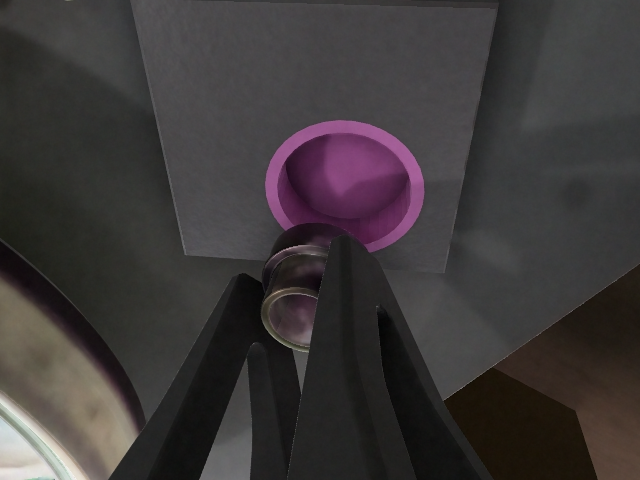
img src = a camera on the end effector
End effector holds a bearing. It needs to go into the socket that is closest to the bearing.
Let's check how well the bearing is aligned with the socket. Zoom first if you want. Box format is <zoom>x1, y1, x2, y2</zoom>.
<zoom>150, 70, 500, 420</zoom>
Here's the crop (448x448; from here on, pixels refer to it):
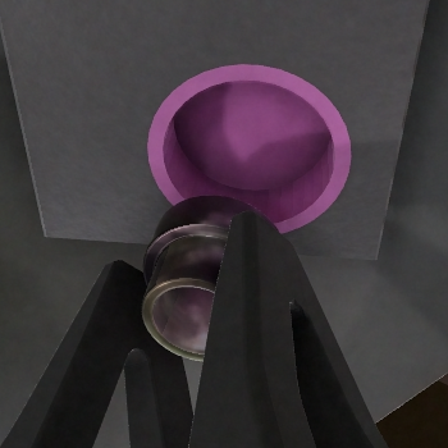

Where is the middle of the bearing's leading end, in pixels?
[220, 249]

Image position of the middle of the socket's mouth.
[247, 158]

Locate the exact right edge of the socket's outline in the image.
[333, 171]

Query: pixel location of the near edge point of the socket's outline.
[259, 81]

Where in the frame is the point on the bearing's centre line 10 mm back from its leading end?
[208, 285]

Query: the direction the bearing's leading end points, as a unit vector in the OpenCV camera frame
[0.21, -0.57, 0.80]

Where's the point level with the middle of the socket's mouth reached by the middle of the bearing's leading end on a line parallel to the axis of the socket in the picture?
[223, 231]

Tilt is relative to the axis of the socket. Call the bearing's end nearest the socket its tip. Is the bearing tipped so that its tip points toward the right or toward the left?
Its tip points toward the right.

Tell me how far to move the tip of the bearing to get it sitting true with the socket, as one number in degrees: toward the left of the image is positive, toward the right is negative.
6°

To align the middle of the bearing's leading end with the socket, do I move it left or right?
Right

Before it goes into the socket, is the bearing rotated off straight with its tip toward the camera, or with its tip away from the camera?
It's rotated with its tip away from the camera.

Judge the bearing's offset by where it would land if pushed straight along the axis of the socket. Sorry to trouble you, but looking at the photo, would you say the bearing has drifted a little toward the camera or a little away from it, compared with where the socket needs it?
away

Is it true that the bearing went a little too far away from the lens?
Yes
